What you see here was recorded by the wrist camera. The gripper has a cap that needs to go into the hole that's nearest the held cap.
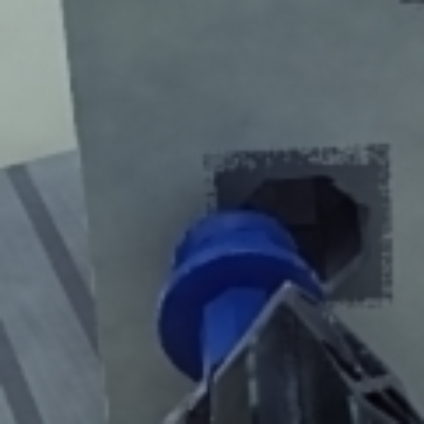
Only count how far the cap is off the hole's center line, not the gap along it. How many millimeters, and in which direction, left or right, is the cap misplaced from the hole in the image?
9.9 mm, left
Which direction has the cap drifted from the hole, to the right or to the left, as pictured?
It has drifted to the left.
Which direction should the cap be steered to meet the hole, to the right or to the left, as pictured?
It should be steered to the right.
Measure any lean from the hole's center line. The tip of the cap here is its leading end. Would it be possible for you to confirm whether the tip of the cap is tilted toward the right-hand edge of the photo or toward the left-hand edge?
It is tilted toward the left-hand edge.
